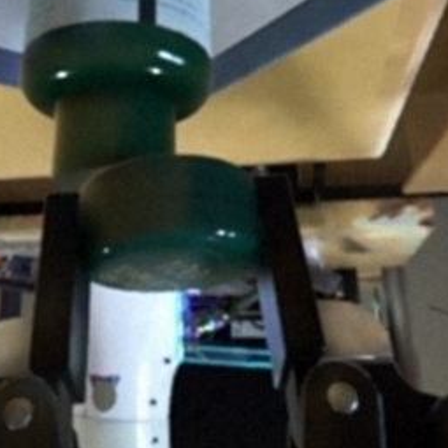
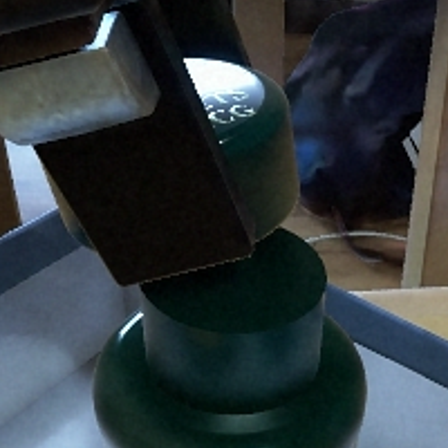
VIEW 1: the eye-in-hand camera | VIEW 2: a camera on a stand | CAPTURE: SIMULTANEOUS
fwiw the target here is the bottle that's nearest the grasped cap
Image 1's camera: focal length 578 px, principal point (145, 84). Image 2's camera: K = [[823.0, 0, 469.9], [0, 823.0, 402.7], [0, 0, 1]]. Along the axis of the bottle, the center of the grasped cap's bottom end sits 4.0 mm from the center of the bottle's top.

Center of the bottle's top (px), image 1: (113, 184)
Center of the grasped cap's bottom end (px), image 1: (166, 191)
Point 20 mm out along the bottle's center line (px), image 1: (111, 269)
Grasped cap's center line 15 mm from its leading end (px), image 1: (171, 257)
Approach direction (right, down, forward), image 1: [0.01, -0.92, 0.39]
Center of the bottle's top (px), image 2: (234, 271)
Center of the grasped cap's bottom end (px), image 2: (185, 201)
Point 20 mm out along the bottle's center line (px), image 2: (233, 168)
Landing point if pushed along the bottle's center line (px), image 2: (186, 220)
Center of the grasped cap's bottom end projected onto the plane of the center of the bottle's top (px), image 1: (166, 174)
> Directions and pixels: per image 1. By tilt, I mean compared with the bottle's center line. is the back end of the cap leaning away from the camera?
no
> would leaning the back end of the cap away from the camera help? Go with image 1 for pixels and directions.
yes
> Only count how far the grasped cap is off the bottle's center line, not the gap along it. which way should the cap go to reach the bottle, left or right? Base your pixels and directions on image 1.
left
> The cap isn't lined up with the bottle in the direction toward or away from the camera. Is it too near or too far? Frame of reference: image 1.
Too near
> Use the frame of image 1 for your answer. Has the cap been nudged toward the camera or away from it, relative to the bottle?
Toward it
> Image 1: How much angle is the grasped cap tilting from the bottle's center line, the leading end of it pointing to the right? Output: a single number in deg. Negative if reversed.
-3
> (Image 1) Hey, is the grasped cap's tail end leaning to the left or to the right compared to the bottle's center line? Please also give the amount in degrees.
Right, 3 degrees
